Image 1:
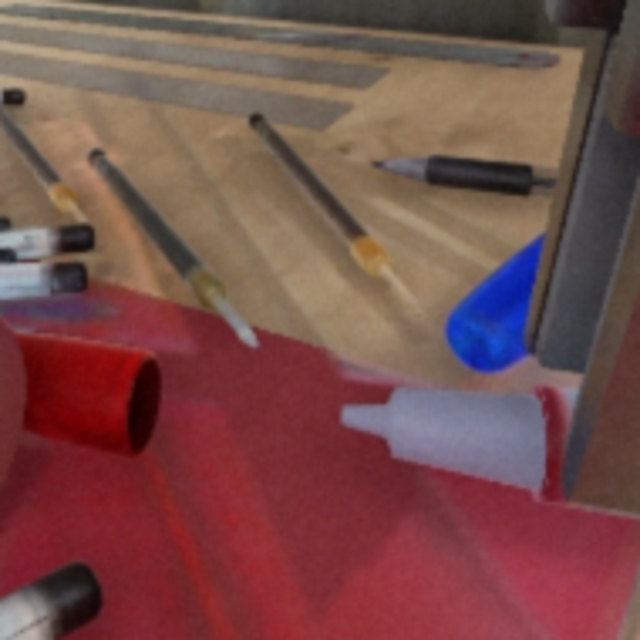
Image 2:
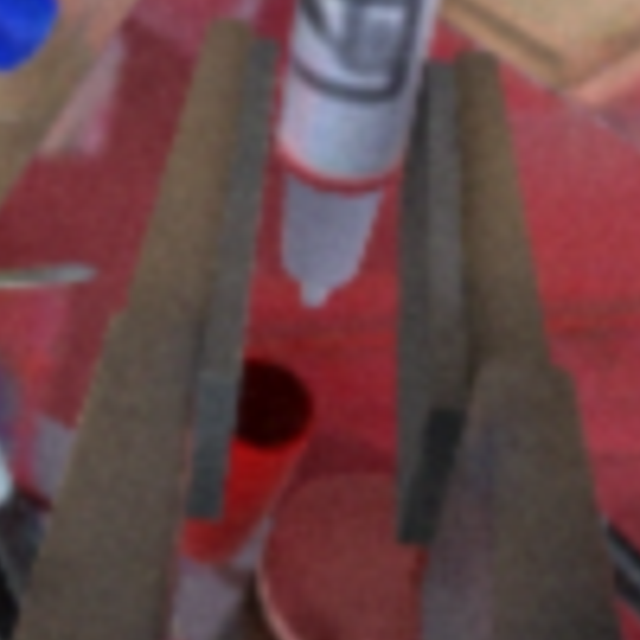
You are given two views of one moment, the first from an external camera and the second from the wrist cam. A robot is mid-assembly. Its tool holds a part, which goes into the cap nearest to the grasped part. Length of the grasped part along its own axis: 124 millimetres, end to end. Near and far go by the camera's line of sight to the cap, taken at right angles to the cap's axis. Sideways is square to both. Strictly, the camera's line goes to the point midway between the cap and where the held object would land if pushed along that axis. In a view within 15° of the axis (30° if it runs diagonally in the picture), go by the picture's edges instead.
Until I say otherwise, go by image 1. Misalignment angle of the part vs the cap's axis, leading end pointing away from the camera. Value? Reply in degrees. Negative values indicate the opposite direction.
-9

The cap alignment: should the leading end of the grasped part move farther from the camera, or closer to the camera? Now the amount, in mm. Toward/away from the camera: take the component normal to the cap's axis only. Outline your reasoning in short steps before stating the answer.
Image 1: leading end at (342, 414), cap at (144, 404)
Image 2: leading end at (312, 300), cap at (260, 403)
Let g be the gap along the axis, d the offset away from image 1's camera, and s the offset downward in image 1
s ≈ -4.1 mm
In image 1 it looks 27.0 mm out along the axis: 0.95 g + 0.33 d = 27.0
In image 2 it looks 0.7 mm across the axis (right is positive): -0.86 d + 0.51 s = 0.7
Solving: g = 29.5 mm, d = -3.2 mm
Answer: farther, 3.2 mm
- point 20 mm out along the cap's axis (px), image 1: (273, 431)
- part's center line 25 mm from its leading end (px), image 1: (541, 444)
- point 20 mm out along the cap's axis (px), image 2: (299, 316)
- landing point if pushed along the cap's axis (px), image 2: (253, 433)
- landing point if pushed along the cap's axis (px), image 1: (142, 375)

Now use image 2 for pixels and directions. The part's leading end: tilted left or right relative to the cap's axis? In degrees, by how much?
right, 9°

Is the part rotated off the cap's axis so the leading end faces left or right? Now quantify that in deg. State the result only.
right, 9°
